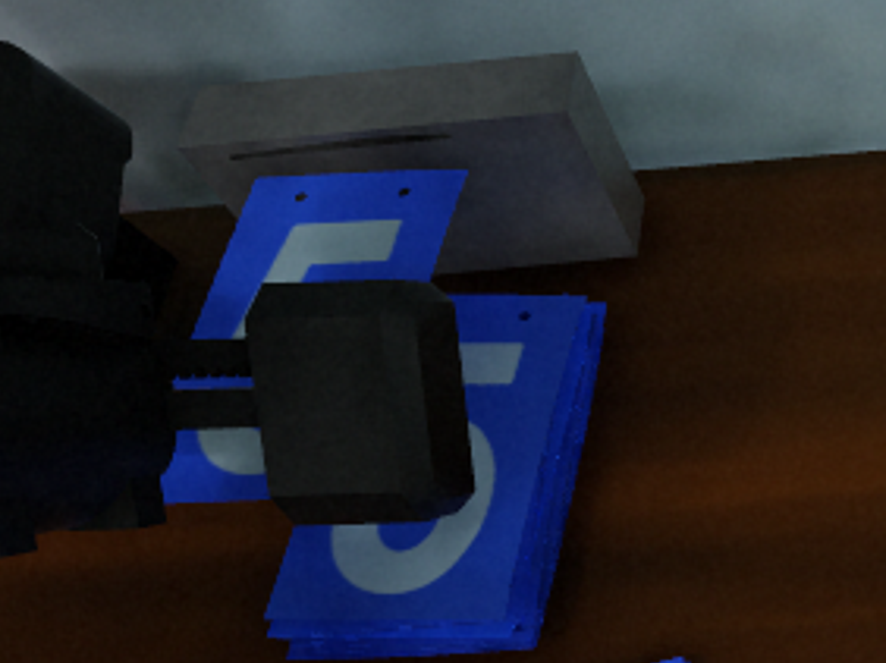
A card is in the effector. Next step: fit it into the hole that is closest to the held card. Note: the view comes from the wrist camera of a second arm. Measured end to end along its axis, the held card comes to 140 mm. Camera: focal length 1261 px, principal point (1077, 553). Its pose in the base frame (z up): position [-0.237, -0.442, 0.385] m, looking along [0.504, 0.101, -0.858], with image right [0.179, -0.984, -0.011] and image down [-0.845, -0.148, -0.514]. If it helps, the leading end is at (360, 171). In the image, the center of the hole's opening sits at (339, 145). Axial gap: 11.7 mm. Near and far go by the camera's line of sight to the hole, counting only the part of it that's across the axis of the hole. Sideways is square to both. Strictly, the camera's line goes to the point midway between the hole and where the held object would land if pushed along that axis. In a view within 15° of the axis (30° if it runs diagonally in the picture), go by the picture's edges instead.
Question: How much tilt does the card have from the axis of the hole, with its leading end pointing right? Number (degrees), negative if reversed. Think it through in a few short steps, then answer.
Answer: Leading end at (360, 171)
50 mm back along its center line: (324, 277)
If it were straight, that would be at (330, 274)
The difference has a component of 4.5 px left
At about 3.46 px/mm, that's 4.5 / 3.46 = 1.3 mm
Its back end leans asin(1.3 / 50) = 1° that way, so its leading end points right
Answer: +1

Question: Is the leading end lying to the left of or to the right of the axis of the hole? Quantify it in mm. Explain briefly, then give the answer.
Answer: Leading end at (360, 171), hole at (339, 145)
Gap along the axis ≈ 11.7 mm
Pushed straight in, it lands at (367, 149)
Its miss has a component of 28.5 px right
Scale that way ≈ 3.26 px/mm
Offset = 28.5 / 3.26 = 8.7 mm
Answer: Right, 8.7 mm

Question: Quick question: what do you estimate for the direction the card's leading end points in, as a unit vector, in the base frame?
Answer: [0.98, 0.21, 0.03]

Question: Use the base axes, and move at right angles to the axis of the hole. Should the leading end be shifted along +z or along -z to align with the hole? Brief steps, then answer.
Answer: Move right ≈ -8.7 mm, along [0.21, -0.77, -0.60]
Move to the far side ≈ 3.1 mm, along [-0.16, 0.58, -0.80]
z: -8.7 × -0.6 + 3.1 × -0.8 = 2.7 mm
Answer: +z

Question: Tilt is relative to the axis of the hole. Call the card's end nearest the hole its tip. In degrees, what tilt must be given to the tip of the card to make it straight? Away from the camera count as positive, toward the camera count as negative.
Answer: +3°

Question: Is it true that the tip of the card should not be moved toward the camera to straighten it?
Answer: Yes
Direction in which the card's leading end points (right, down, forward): [-0.03, -0.87, 0.49]
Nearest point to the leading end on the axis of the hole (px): (331, 167)
